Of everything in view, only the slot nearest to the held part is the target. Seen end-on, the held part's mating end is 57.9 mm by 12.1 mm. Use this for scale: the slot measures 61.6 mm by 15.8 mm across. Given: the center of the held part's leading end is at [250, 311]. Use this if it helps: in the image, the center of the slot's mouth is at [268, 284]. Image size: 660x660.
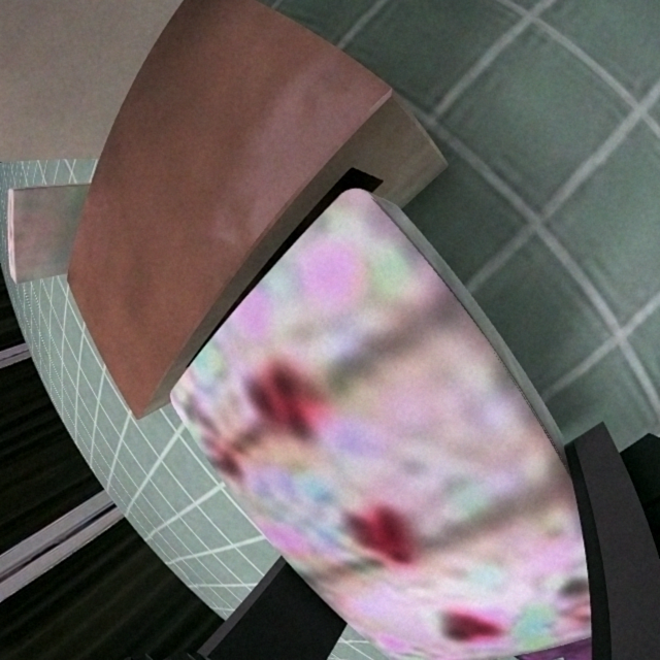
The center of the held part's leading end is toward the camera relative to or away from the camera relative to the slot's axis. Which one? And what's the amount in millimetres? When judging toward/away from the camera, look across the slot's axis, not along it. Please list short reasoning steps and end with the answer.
Leading end at [250, 311], slot at [268, 284]
Gap along the axis ≈ 5.6 mm
Pushed straight in, it lands at [233, 286]
Its miss has a component of 19.3 px toward the camera
Scale that way ≈ 1.67 px/mm
Offset = 19.3 / 1.67 = 11.6 mm
=> Toward, 11.6 mm
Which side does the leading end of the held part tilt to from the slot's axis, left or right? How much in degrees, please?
Right, 2 deg
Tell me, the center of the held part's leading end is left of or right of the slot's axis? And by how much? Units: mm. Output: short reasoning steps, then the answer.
Leading end at [250, 311], slot at [268, 284]
Gap along the axis ≈ 5.6 mm
Pushed straight in, it lands at [233, 286]
Its miss has a component of 29.2 px left
Scale that way ≈ 5.18 px/mm
Offset = 29.2 / 5.18 = 5.6 mm
=> Left, 5.6 mm
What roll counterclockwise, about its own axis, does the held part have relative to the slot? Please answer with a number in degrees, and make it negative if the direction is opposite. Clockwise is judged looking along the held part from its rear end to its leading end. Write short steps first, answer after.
Across its leading end, its midline runs from [187, 386] to [366, 188]
Matched to the slot, that would run from [191, 385] to [363, 186]
So it's rolled about 2° clockwise
=> -2
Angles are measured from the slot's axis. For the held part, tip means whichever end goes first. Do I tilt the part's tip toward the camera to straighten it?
Yes.
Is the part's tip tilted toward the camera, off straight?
No.
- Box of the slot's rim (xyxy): [184, 166, 384, 368]
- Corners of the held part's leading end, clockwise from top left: [347, 179], [381, 195], [207, 378], [167, 395]
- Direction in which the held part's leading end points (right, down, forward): [-0.59, -0.80, 0.14]
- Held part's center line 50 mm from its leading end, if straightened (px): [422, 527]
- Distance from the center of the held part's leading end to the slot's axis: 12.9 mm
